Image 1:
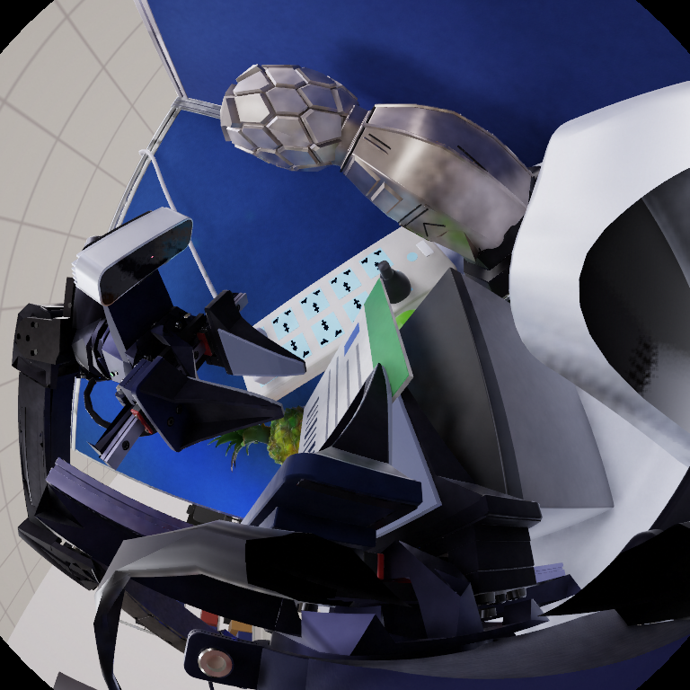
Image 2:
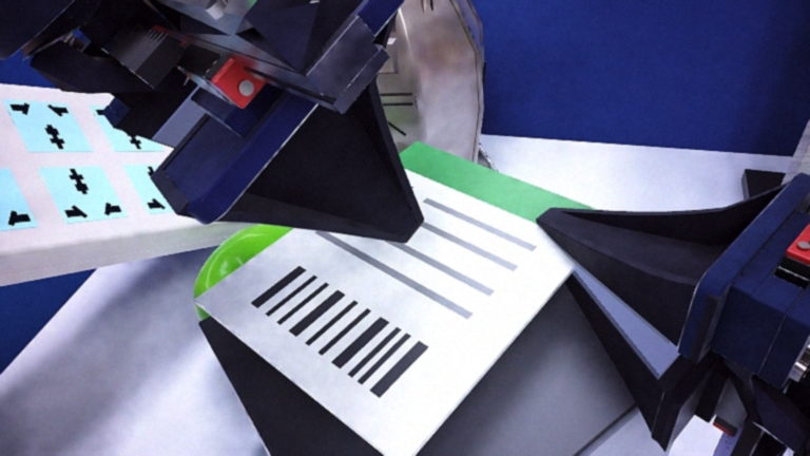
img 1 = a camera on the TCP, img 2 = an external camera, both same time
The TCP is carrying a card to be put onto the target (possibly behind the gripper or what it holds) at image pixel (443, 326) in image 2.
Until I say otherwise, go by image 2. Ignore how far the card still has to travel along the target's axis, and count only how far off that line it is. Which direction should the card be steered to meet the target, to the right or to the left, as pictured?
It should be steered to the right.
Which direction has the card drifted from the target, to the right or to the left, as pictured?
It has drifted to the left.
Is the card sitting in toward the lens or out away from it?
out
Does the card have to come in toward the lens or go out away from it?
in
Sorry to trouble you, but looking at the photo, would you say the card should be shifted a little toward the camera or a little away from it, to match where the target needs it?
toward
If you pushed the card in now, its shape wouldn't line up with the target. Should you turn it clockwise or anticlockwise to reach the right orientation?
Turn it clockwise.
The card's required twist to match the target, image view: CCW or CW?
CW
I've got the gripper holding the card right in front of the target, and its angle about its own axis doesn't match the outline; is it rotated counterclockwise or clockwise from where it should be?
It's rotated 14° counterclockwise from where it should be.
